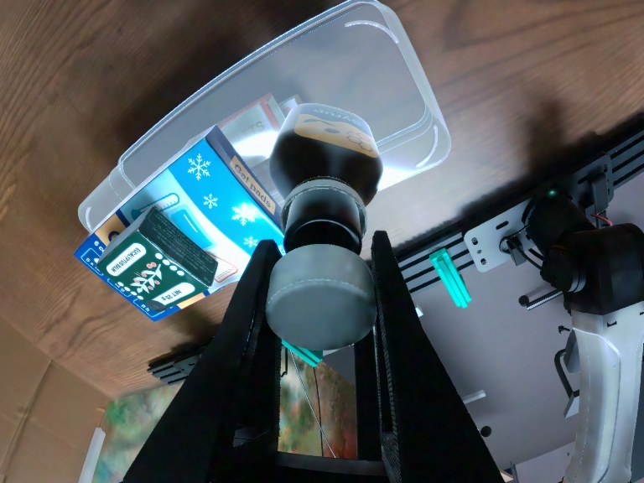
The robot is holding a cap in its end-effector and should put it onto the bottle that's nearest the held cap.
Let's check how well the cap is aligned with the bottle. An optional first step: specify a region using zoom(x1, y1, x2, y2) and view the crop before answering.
zoom(220, 180, 410, 370)
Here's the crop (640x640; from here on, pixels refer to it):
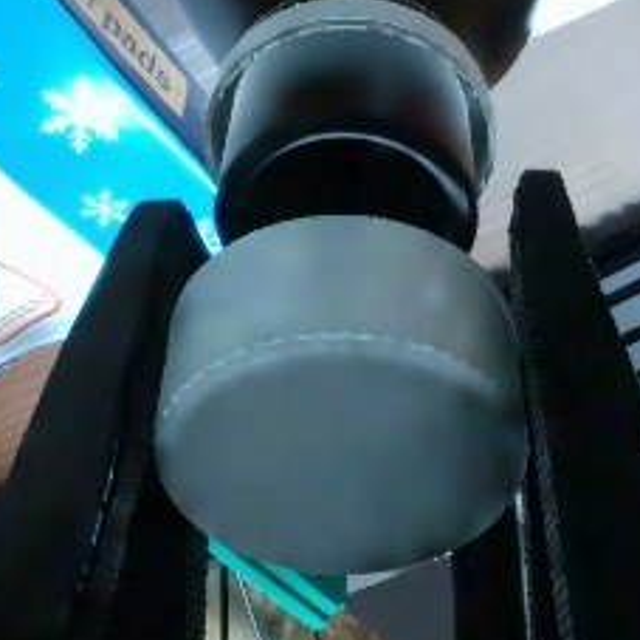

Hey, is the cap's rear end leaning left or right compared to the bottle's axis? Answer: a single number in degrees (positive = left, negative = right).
-1

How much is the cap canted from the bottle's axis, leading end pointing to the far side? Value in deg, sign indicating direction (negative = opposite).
1

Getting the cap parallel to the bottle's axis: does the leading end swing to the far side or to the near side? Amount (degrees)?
Near side, 1°

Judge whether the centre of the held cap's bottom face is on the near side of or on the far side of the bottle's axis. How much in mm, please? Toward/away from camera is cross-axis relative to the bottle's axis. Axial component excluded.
Far side, 5.2 mm

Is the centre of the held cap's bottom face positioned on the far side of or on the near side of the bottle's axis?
Far side

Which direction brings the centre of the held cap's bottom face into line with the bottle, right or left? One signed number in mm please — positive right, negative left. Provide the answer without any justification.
-0.2

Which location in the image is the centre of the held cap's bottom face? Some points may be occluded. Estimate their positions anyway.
(342, 353)

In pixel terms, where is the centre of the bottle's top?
(346, 226)

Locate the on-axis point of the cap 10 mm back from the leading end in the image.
(340, 438)

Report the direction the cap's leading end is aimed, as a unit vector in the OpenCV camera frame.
[0.01, -0.59, 0.80]

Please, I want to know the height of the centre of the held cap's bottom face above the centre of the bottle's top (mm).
11.4 mm

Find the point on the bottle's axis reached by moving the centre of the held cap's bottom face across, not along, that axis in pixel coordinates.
(342, 309)

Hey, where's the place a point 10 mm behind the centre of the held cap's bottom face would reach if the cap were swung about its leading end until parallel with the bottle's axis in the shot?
(339, 439)

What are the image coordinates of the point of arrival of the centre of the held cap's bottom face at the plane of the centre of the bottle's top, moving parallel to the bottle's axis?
(346, 268)
